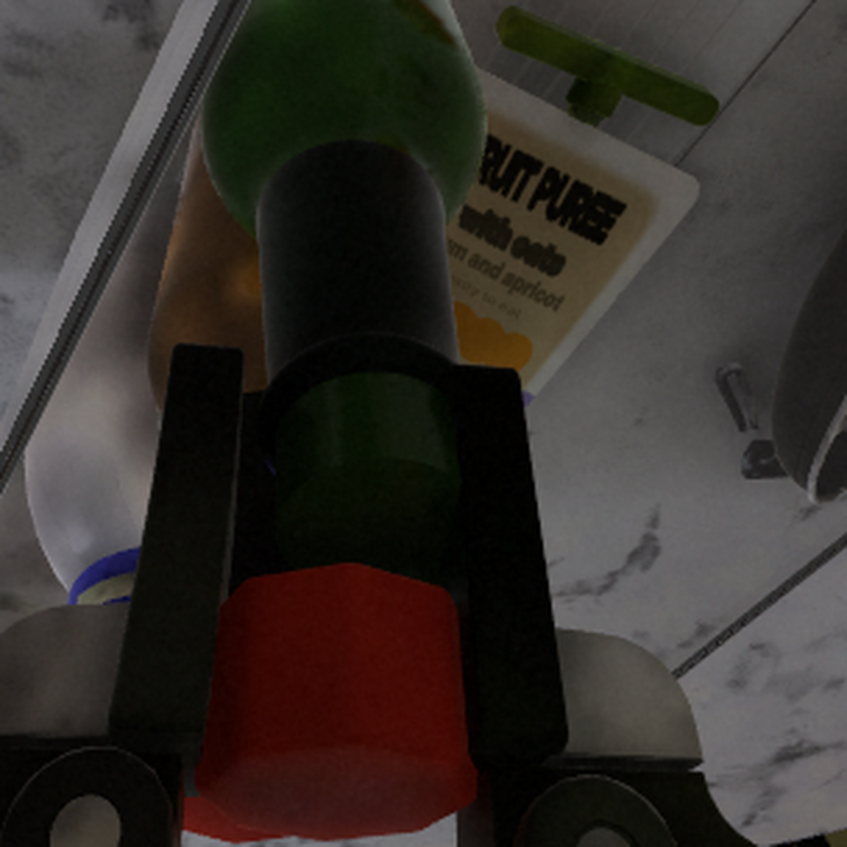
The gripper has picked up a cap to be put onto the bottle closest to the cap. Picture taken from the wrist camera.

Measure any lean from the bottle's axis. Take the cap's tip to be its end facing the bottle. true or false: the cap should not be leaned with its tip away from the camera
false
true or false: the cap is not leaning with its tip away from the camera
true
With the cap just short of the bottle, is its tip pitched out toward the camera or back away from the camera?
Out toward the camera
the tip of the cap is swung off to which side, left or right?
right
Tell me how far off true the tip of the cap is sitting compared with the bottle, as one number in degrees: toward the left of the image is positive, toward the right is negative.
-2°
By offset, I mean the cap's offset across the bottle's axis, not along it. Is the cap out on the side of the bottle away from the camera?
Yes
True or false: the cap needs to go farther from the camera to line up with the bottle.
False
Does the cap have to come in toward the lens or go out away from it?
in
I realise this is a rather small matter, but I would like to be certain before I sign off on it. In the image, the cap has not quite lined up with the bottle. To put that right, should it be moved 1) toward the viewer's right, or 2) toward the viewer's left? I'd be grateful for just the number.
1
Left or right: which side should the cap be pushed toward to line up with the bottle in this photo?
right
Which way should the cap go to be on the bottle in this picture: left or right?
right
